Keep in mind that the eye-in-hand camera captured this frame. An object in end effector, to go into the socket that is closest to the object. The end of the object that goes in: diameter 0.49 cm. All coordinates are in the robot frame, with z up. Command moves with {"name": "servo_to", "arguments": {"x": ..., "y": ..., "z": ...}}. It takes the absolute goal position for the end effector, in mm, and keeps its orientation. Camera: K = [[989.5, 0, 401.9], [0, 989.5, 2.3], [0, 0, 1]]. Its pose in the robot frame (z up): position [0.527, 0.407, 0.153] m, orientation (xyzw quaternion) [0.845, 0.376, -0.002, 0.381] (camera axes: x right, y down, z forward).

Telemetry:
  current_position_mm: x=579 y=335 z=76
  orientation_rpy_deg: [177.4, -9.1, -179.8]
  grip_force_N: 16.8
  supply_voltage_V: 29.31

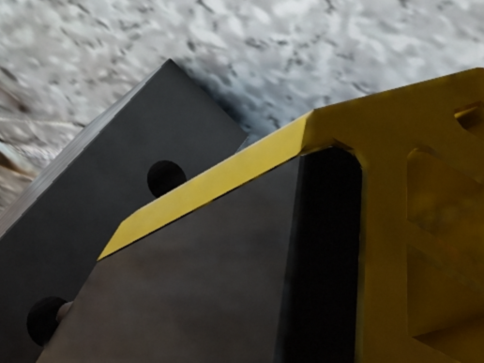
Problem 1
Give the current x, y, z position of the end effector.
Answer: x=579 y=335 z=76
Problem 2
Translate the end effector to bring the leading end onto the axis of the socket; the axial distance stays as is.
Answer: {"name": "servo_to", "arguments": {"x": 579, "y": 335, "z": 76}}
